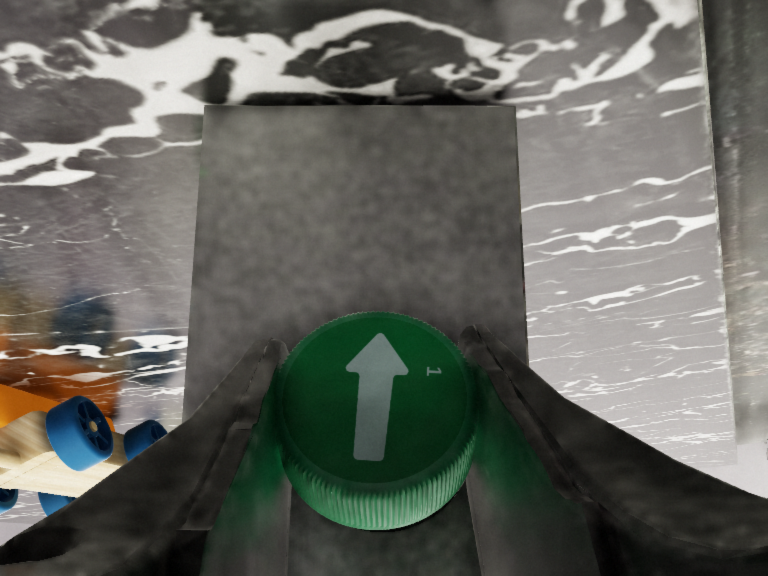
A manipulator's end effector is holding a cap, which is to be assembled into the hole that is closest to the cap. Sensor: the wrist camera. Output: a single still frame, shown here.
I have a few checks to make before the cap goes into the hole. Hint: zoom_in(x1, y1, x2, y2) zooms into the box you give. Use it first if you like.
zoom_in(220, 236, 560, 576)
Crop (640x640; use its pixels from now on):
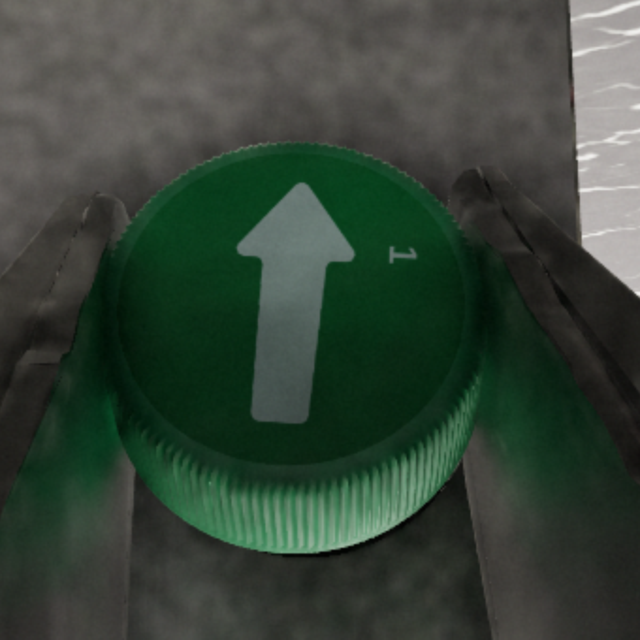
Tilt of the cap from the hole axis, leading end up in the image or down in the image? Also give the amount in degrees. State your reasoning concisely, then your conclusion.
Leading end at (296, 373)
10 mm back along its center line: (292, 318)
If it were straight, that would be at (295, 351)
The difference has a component of 34.6 px up in the image
At about 13.16 px/mm, that's 34.6 / 13.16 = 2.6 mm
Its back end leans asin(2.6 / 10) = 15° that way, so its leading end points down in the image
=> Down, 15°
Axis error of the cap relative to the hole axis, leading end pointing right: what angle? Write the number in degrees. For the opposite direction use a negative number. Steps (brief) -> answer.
Leading end at (296, 373)
10 mm back along its center line: (292, 318)
If it were straight, that would be at (295, 351)
The difference has a component of 3.9 px left
At about 13.27 px/mm, that's 3.9 / 13.27 = 0.3 mm
Its back end leans asin(0.3 / 10) = 2° that way, so its leading end points right
=> 2
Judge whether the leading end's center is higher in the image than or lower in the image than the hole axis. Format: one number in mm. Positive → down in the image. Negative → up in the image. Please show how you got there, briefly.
Leading end at (296, 373), hole at (305, 379)
Gap along the axis ≈ 22.9 mm
Pushed straight in, it lands at (296, 414)
Its miss has a component of 34.5 px down in the image
Scale that way ≈ 10.73 px/mm
Offset = 34.5 / 10.73 = 3.2 mm
=> 3.2
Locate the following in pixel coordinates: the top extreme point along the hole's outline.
(305, 212)
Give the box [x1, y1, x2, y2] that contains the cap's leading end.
[111, 213, 480, 554]
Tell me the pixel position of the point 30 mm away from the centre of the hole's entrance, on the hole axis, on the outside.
(306, 317)
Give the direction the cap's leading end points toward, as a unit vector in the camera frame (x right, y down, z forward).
[0.02, 0.56, 0.83]
